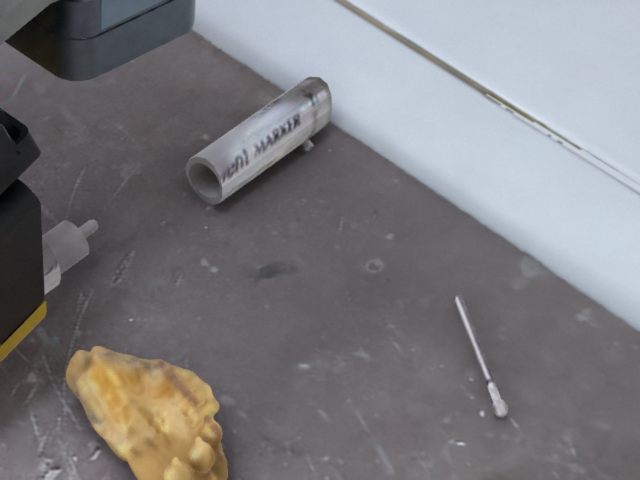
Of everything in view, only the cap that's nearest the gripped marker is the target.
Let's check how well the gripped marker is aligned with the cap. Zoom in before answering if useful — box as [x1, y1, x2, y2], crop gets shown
[10, 80, 310, 380]
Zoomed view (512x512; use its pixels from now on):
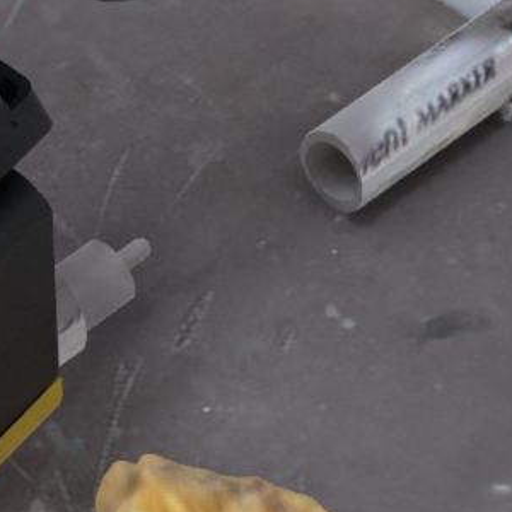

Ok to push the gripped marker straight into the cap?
Not yet. Shift the gripped marker 7.3 mm down in the image and 3.4 mm away from the camera. Then guide it straight in.
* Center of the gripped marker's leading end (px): [147, 243]
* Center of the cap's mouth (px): [331, 170]
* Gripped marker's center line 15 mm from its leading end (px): [75, 295]
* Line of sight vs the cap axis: 62°
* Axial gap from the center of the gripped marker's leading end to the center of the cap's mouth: 35.3 mm
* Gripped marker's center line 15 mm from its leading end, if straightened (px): [74, 294]
